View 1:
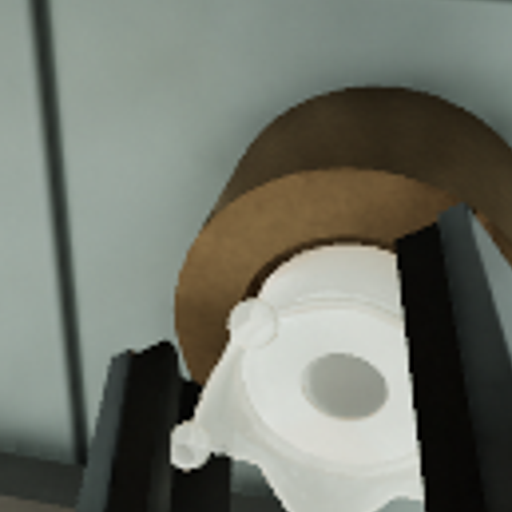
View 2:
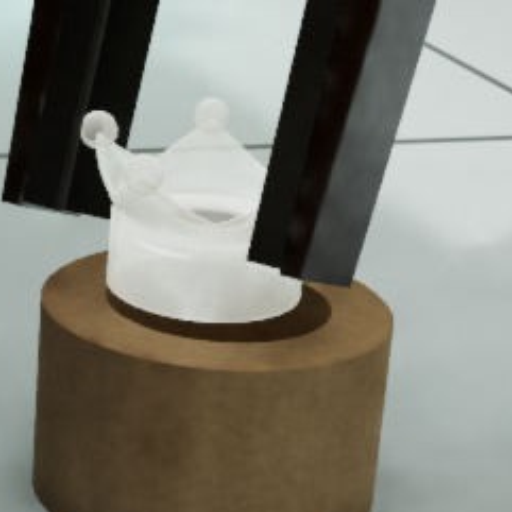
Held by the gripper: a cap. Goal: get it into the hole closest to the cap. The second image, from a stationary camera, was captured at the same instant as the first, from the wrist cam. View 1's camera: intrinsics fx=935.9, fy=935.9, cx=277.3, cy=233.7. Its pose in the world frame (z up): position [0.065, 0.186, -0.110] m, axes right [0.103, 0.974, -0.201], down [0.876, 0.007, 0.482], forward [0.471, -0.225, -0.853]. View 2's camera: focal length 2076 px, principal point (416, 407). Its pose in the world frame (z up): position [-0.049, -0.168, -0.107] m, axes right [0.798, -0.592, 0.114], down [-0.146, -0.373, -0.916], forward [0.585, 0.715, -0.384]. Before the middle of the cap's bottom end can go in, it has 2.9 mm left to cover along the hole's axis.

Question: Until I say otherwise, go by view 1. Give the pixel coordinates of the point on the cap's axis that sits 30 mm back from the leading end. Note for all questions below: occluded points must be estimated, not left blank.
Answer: (329, 448)
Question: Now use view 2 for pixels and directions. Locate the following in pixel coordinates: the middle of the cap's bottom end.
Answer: (204, 287)
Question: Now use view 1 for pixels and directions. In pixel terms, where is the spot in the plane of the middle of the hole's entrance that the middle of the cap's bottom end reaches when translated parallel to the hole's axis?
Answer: (358, 327)
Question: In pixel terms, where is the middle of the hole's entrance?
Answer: (355, 342)
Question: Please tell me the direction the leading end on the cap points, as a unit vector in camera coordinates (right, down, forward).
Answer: [0.21, -0.48, 0.85]
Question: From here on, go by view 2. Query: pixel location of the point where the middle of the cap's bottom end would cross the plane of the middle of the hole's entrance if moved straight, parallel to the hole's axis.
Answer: (202, 301)
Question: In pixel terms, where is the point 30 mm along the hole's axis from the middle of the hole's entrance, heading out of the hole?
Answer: (231, 156)
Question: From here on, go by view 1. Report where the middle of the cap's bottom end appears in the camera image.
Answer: (356, 336)
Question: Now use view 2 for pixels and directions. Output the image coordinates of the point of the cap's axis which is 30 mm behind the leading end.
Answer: (216, 142)
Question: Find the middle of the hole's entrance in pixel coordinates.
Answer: (219, 300)
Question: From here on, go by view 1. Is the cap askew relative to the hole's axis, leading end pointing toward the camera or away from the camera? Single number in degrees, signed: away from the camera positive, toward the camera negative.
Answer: 0
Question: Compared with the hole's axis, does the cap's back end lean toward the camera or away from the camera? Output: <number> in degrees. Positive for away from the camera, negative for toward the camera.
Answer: 0
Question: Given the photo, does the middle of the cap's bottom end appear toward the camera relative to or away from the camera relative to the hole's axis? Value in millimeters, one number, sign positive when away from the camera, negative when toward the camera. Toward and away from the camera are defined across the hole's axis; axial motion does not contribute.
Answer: -3.4
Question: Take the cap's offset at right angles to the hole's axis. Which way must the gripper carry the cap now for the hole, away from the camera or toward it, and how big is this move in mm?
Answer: Away from the camera, 3.4 mm.
